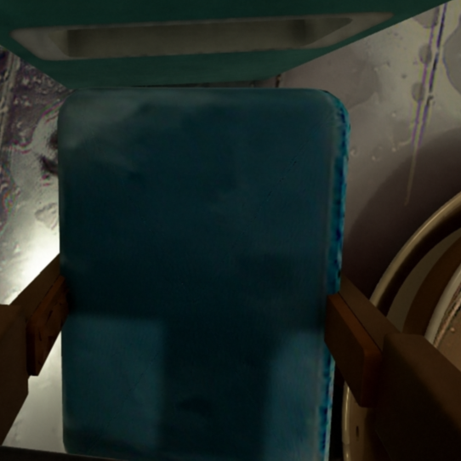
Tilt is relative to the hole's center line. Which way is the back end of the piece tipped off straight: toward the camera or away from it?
The back end is tipped away from the camera.

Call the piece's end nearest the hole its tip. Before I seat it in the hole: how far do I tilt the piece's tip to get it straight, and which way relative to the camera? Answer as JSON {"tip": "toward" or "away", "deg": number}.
{"tip": "away", "deg": 5}

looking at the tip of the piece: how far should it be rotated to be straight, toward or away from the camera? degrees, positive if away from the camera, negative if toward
+5°

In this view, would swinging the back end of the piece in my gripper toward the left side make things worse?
Yes

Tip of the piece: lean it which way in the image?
Left

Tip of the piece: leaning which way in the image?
Right
